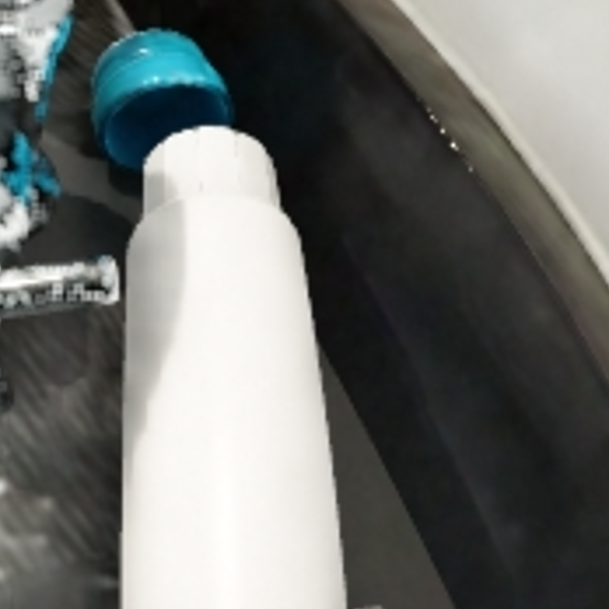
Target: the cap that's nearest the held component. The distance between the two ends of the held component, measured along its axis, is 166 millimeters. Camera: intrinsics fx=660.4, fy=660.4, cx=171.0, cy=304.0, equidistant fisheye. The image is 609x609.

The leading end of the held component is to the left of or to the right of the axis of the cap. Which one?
right

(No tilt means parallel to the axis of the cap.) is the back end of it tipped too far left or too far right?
left

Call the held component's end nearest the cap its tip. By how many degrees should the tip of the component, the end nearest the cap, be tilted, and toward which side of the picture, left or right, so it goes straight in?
11° to the left

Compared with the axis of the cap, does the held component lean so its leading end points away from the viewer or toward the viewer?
away
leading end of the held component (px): [208, 174]
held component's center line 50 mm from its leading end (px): [219, 345]
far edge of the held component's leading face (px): [219, 216]
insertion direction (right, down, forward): [-0.24, -0.86, 0.44]
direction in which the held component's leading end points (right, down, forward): [-0.02, -0.84, 0.55]
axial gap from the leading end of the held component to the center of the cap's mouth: 21.0 mm
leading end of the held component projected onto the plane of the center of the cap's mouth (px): [187, 116]
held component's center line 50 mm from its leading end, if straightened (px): [268, 349]
